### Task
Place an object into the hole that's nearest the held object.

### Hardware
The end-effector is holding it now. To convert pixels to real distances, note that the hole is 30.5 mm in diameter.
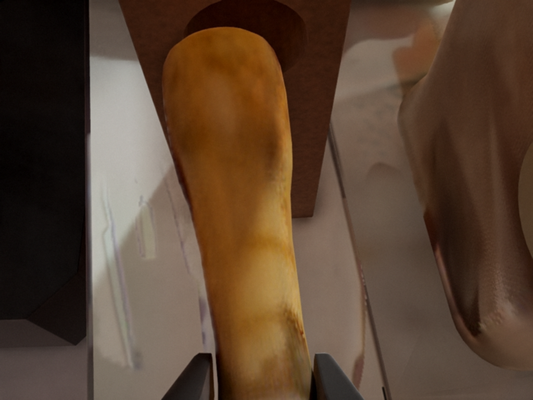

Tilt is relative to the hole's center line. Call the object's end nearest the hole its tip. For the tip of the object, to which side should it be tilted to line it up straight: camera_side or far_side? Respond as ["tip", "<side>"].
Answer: ["tip", "far_side"]
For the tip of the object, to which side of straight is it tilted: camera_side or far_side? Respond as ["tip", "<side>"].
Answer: ["tip", "camera_side"]
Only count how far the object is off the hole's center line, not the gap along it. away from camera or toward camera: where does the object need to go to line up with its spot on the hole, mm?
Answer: away from camera, 13 mm
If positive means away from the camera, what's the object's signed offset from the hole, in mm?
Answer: -13 mm
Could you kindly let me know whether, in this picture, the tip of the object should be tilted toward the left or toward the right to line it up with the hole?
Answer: The tip should be tilted toward the right.
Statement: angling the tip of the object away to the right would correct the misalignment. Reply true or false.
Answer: true
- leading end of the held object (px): [216, 39]
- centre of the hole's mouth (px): [245, 44]
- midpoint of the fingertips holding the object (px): [263, 376]
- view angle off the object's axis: 64.9 degrees
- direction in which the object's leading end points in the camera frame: [-0.15, -0.98, 0.14]
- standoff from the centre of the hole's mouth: 10 mm
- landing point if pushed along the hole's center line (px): [215, 4]
